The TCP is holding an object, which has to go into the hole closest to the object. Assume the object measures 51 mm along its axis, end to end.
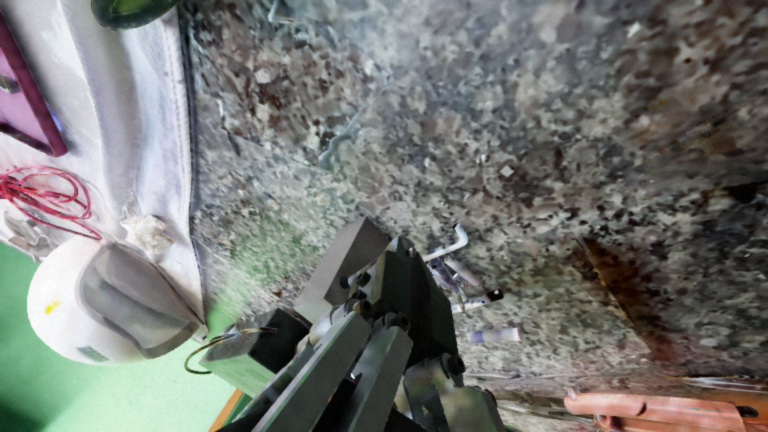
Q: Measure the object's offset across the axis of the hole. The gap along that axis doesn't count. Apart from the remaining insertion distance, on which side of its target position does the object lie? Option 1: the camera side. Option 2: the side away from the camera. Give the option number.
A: 1

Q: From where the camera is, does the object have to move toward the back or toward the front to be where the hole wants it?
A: back

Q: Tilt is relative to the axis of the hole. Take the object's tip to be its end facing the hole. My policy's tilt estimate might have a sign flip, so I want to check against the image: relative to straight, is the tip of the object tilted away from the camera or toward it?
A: The tip is tilted away from the camera.

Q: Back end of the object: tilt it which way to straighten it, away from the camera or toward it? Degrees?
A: Away from the camera, 2°
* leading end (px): (352, 282)
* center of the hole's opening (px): (344, 282)
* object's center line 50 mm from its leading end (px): (410, 244)
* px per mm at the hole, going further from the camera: 1.2
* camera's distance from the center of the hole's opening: 18.4 cm
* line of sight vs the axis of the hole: 42°
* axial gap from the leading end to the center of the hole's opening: 8 mm
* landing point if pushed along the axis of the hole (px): (343, 285)
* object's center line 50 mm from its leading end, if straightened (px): (419, 259)
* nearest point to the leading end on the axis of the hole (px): (353, 279)
